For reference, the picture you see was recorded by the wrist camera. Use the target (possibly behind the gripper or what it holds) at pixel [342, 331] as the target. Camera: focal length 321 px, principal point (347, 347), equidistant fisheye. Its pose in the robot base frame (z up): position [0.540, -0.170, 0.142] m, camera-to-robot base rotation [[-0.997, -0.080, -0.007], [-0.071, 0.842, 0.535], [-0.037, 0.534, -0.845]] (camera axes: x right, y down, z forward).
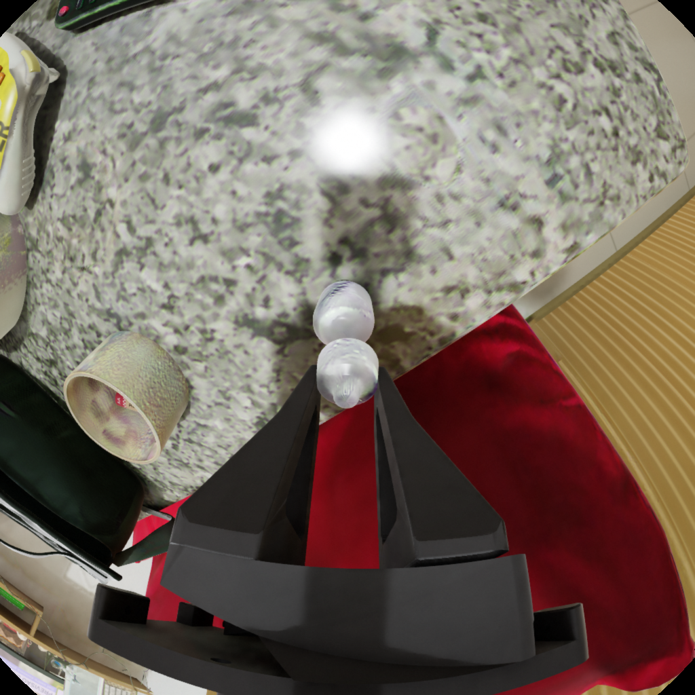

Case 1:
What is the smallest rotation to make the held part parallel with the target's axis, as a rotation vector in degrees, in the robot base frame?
[3, 0, 0]

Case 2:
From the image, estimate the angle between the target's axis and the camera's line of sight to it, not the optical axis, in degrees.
30°

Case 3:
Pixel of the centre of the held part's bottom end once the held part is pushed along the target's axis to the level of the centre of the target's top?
(350, 327)

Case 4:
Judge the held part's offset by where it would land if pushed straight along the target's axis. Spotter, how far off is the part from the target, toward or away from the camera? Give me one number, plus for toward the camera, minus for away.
+2.4 mm

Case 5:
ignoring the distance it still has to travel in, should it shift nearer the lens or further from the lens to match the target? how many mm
further from the lens, 2.4 mm

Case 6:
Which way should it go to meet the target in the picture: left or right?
Left

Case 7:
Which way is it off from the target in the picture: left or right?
Right

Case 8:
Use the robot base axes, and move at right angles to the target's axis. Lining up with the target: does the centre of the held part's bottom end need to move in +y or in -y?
+y

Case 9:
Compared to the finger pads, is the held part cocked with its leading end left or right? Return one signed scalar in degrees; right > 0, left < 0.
0

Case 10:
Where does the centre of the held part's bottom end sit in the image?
(348, 361)

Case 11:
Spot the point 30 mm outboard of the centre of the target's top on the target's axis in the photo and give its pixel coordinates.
(338, 371)

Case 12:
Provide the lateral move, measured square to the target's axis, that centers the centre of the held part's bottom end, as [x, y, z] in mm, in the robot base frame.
[3.4, 2.4, 0.0]

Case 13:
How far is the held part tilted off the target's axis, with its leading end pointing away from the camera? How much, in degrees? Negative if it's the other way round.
-3

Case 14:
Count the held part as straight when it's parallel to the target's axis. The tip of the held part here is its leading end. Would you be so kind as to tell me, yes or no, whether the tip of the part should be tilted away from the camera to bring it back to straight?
Yes

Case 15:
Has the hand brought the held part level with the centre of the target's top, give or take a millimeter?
no

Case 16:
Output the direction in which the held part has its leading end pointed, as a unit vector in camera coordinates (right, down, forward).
[0.03, -0.58, 0.81]
